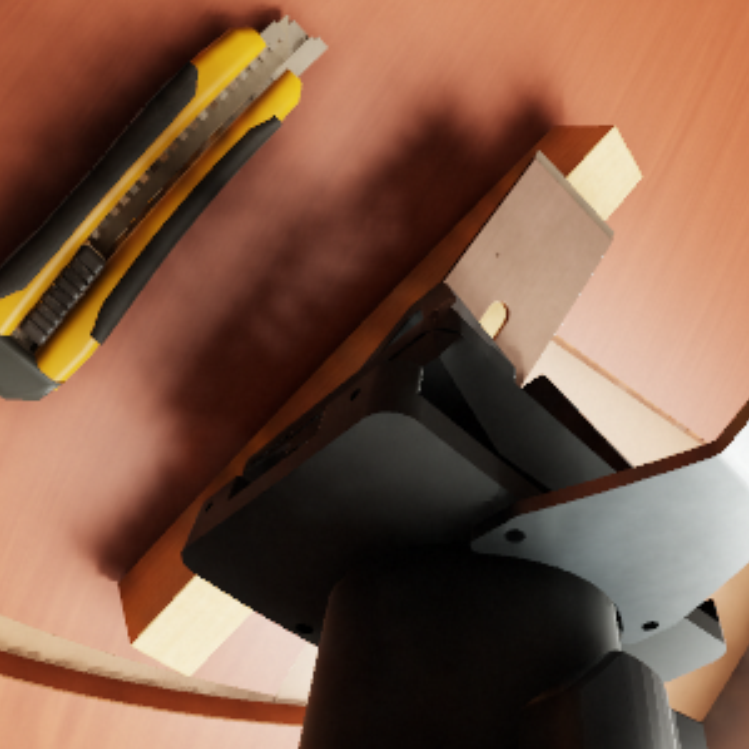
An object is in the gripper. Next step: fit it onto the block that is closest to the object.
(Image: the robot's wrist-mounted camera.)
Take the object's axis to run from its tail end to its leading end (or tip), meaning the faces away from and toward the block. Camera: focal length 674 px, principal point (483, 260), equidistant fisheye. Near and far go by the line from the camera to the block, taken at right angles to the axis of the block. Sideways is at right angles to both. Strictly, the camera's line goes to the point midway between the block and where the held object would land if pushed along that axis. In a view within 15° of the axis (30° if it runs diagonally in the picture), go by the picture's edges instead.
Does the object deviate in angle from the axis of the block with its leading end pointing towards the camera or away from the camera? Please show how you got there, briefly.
Leading end at (446, 383)
10 mm back along its center line: (461, 385)
If it were straight, that would be at (463, 392)
The difference has a component of 5.0 px towards the camera
At about 2.67 px/mm, that's 5.0 / 2.67 = 1.9 mm
Its tail end leans asin(1.9 / 10) = 11° that way, so its leading end points away from the camera
So: away
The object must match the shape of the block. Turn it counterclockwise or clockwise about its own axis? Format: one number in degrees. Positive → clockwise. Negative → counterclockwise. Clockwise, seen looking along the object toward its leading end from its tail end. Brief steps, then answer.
Across its leading end, its midline runs from (289, 604) to (578, 192)
Matched to the block, that would run from (274, 594) to (588, 203)
So it's rolled about 4° counterclockwise
So: 4
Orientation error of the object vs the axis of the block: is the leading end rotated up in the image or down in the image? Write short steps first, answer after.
Leading end at (446, 383)
10 mm back along its center line: (461, 385)
If it were straight, that would be at (463, 392)
The difference has a component of 5.2 px up in the image
At about 3.33 px/mm, that's 5.2 / 3.33 = 1.6 mm
Its tail end leans asin(1.6 / 10) = 9° that way, so its leading end points down in the image
So: down
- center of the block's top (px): (407, 398)
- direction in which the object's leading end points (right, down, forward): [-0.49, 0.09, 0.86]
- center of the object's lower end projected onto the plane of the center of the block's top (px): (415, 364)
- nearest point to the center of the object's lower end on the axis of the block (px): (437, 419)
